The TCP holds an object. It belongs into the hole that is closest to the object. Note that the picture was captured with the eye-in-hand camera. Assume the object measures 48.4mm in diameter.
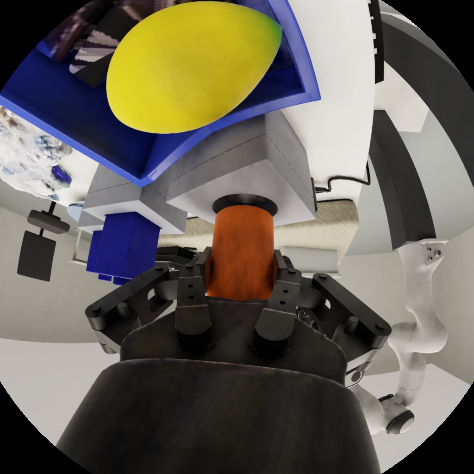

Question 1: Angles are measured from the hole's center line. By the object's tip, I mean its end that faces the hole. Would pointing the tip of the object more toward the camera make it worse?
No

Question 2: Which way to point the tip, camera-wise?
Toward the camera.

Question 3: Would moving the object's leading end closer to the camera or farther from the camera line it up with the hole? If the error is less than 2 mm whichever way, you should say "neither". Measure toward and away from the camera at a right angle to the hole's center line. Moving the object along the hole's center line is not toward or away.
Closer

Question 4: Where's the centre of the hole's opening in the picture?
(244, 209)

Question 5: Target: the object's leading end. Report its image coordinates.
(244, 220)

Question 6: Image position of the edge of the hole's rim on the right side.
(277, 211)

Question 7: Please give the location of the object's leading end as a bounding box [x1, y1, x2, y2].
[215, 204, 273, 232]

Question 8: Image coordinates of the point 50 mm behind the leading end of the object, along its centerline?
(241, 280)

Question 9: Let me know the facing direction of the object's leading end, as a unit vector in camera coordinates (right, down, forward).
[0.06, -0.92, 0.39]

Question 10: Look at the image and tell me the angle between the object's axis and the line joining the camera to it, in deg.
62°

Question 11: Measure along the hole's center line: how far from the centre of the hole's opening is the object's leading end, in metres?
0.0057 m

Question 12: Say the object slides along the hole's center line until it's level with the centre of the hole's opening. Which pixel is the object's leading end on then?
(244, 214)

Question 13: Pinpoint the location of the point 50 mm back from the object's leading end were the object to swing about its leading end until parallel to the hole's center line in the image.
(241, 281)
